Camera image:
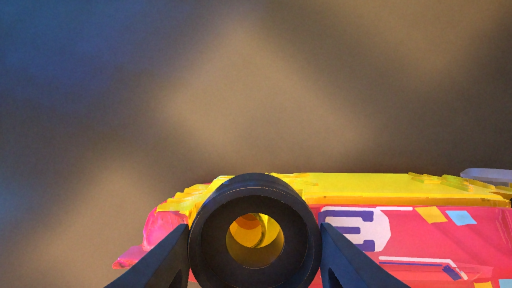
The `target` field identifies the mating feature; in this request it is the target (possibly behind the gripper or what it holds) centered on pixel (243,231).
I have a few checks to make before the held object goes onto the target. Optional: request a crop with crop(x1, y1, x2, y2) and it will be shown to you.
crop(160, 110, 320, 270)
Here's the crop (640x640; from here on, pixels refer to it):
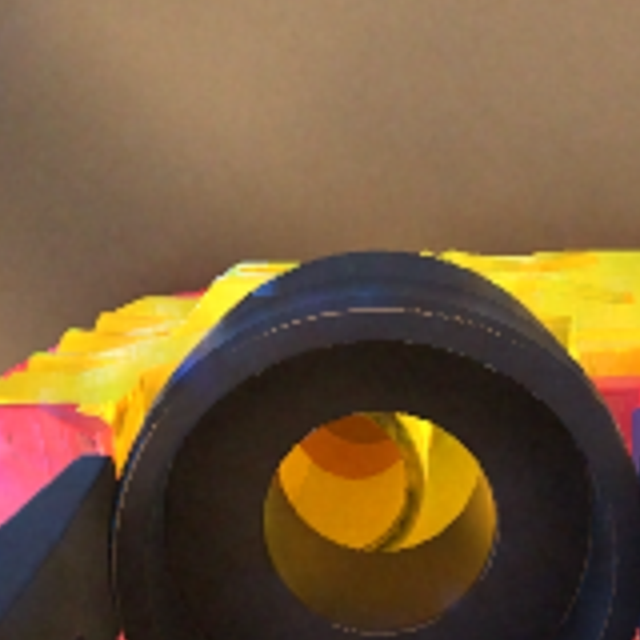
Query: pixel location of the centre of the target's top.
(333, 484)
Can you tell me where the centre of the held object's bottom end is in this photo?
(379, 454)
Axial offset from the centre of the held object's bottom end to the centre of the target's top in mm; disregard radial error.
4.3 mm
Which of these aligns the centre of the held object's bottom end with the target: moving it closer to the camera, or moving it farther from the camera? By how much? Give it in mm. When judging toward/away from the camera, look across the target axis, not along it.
5.9 mm farther
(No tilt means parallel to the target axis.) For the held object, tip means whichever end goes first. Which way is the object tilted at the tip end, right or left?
Left
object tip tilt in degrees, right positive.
-5
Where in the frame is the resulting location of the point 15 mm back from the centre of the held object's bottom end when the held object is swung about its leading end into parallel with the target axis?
(368, 502)
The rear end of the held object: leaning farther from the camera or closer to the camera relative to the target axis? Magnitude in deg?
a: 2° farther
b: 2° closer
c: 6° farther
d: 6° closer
c
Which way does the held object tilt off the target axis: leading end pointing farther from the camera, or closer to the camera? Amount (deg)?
6° closer
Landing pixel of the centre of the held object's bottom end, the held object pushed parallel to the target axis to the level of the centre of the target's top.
(381, 442)
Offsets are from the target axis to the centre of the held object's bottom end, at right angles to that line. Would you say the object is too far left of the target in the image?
No
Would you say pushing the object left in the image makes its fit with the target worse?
No
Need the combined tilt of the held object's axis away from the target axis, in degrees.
8
